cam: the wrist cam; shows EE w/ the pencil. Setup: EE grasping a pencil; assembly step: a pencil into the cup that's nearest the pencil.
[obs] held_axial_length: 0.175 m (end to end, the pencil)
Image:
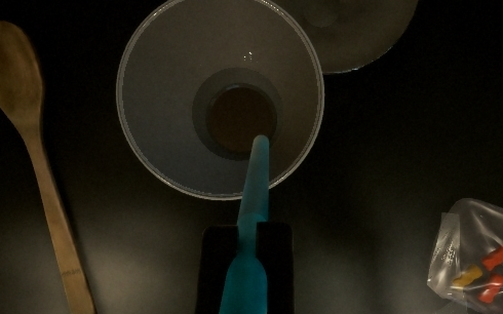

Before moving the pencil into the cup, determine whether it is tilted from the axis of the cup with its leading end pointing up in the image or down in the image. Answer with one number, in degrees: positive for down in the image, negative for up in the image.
-10
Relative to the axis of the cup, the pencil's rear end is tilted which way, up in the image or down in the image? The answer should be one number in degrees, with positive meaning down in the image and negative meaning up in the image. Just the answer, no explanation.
+10
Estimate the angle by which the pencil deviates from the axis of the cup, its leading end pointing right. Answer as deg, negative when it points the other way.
0
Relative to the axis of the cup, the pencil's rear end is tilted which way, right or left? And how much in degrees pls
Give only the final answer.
0°
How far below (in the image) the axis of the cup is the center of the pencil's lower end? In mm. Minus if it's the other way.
+21
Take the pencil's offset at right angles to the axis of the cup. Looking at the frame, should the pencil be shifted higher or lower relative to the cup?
Higher
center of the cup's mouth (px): (219, 96)
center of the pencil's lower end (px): (261, 142)
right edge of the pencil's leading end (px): (269, 142)
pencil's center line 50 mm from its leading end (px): (258, 166)
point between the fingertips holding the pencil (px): (250, 249)
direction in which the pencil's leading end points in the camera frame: [0.03, -0.30, 0.95]
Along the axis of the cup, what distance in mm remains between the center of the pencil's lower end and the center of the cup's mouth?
Unclear from nearly end-on: about 0 to 16 mm. A look from the side would settle it.
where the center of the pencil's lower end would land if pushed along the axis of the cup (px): (261, 142)
